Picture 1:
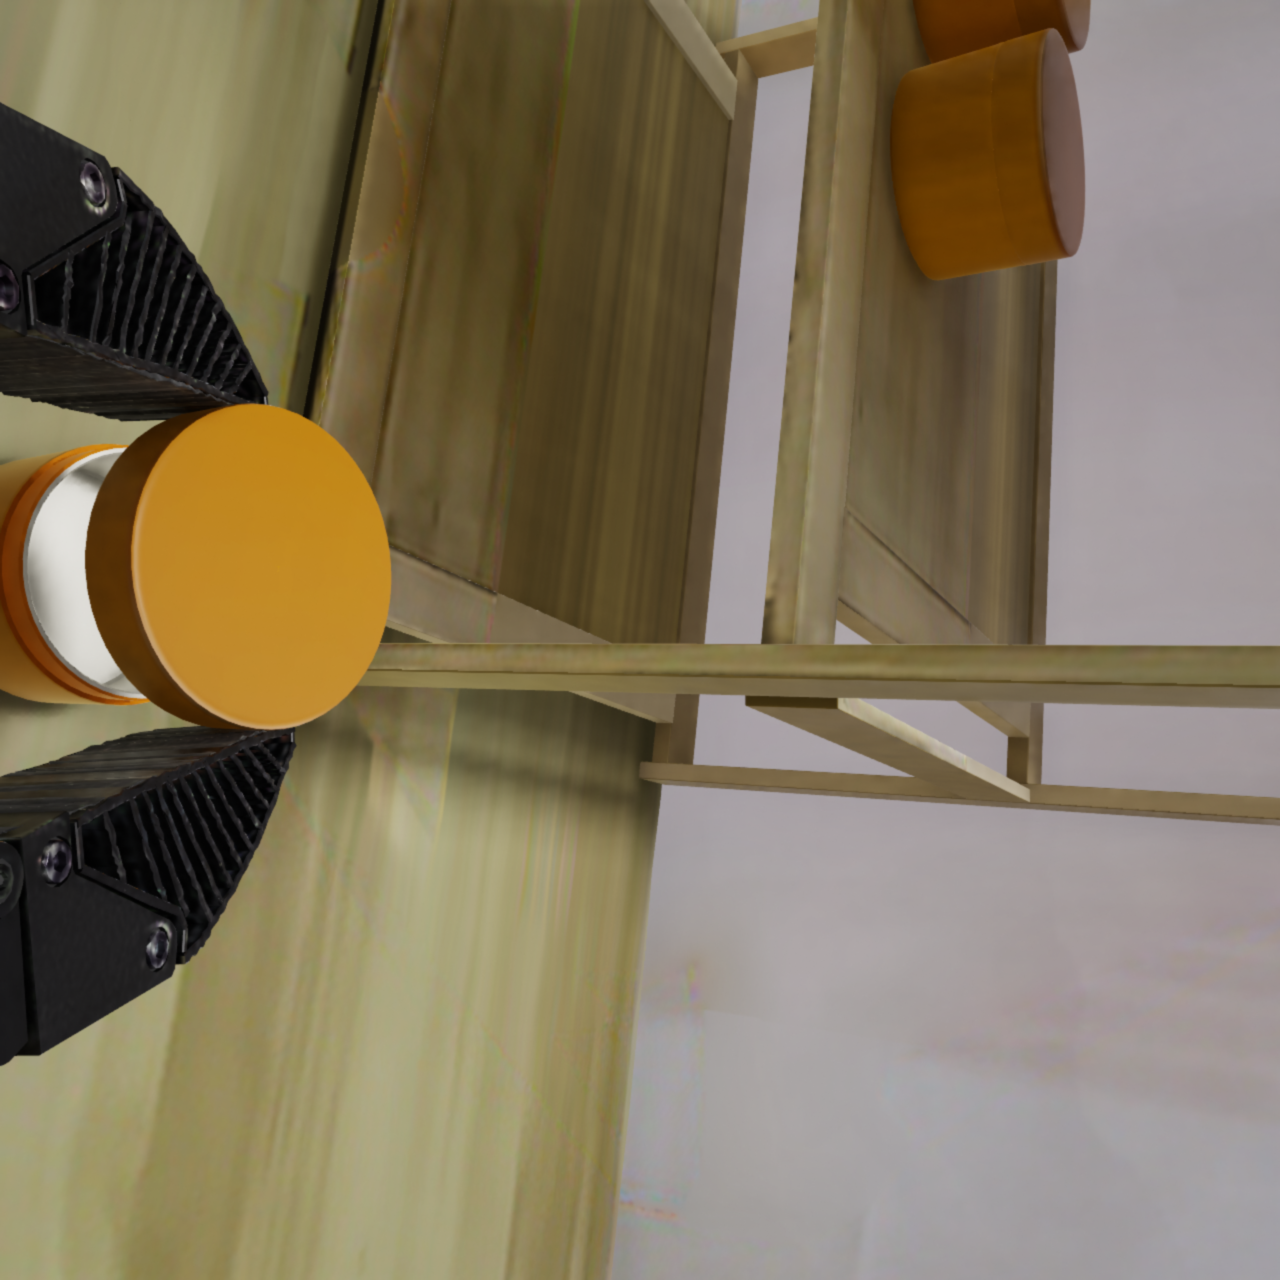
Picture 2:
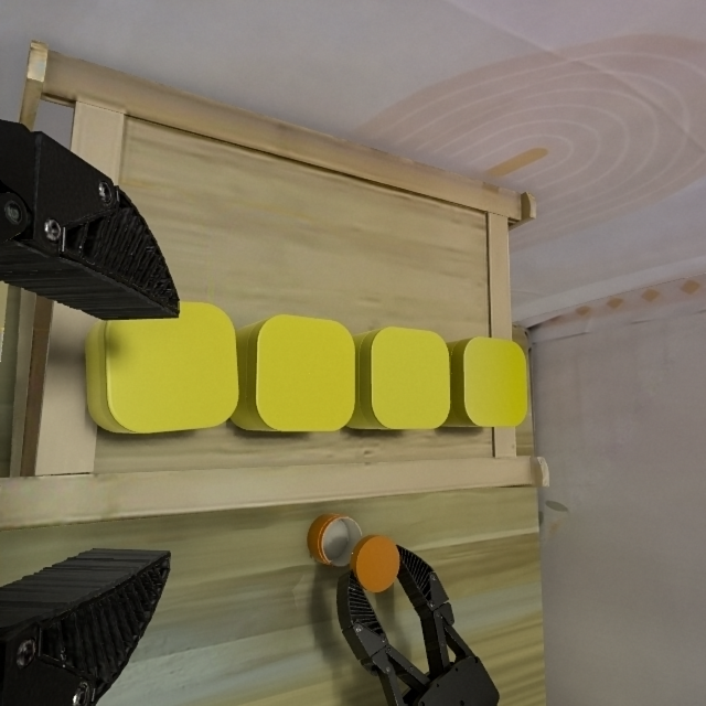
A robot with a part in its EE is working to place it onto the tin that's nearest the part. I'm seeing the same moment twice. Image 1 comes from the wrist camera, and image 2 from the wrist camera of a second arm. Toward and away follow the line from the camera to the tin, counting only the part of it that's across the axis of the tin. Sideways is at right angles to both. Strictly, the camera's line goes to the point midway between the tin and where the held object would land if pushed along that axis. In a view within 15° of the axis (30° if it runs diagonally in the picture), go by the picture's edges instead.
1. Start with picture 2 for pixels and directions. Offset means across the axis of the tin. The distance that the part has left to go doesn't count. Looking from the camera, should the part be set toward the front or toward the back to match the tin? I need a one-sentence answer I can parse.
It should be set toward the front.
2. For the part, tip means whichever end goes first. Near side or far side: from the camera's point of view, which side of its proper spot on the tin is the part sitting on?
Far side
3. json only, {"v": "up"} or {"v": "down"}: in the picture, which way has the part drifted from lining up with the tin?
{"v": "down"}
